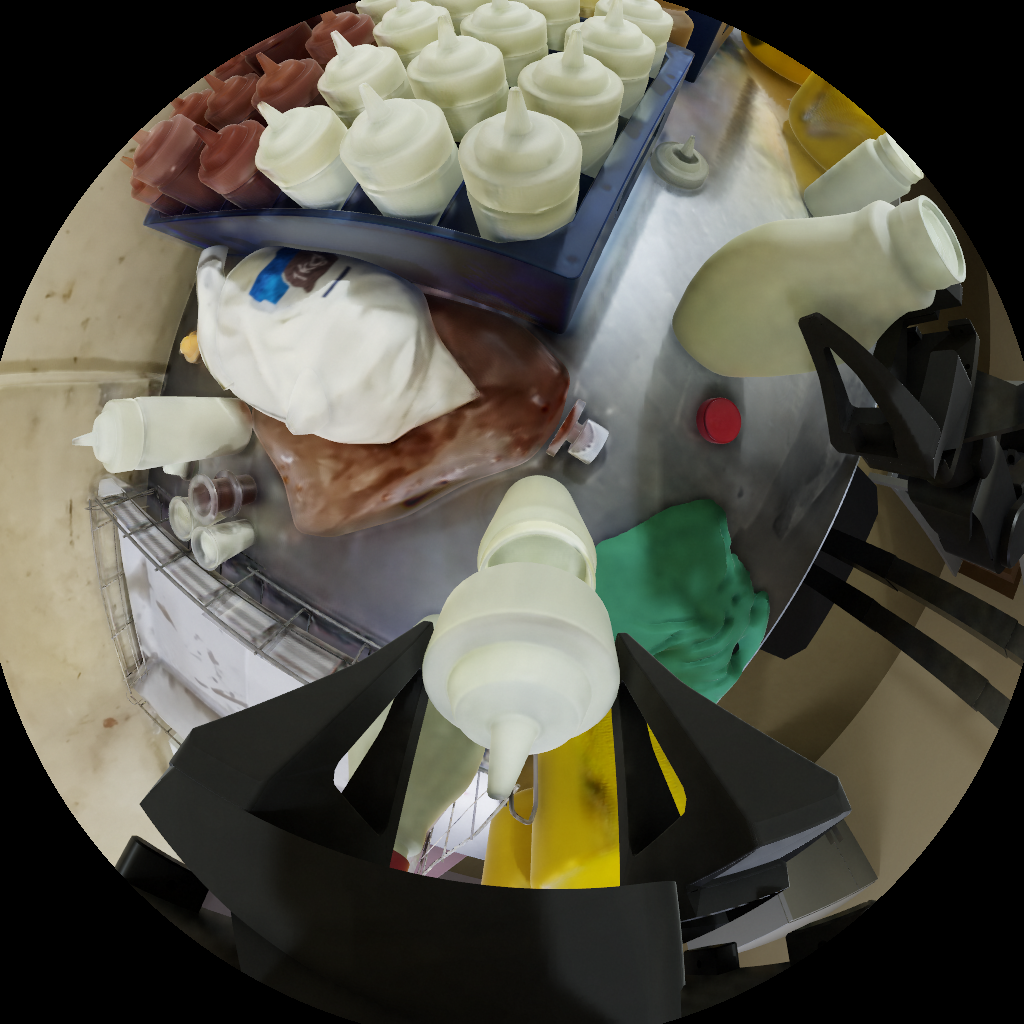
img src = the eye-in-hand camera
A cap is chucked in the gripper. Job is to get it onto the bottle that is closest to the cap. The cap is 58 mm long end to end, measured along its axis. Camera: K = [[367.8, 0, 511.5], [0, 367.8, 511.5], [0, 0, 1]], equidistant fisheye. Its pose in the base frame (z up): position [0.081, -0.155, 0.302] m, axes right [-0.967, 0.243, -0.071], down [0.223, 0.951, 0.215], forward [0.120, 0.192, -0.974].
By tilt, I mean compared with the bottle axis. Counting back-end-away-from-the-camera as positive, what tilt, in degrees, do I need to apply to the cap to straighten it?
-7 degrees

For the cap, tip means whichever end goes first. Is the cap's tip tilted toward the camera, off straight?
Yes.

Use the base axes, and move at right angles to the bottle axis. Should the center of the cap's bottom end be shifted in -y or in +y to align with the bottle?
+y

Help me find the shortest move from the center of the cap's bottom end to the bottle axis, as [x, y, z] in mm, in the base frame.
[-3.1, 1.2, 0.0]

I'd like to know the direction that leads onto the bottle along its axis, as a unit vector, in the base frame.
[0.00, 0.00, -1.00]

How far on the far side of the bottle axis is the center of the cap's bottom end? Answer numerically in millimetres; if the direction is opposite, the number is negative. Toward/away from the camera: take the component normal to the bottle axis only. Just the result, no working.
0
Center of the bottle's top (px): [536, 587]
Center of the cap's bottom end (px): [524, 637]
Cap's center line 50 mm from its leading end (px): [510, 777]
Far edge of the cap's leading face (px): [521, 695]
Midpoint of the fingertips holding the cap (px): [523, 644]
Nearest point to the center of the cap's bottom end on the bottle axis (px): [535, 639]
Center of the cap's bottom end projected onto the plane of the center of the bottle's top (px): [528, 586]
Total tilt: 7°
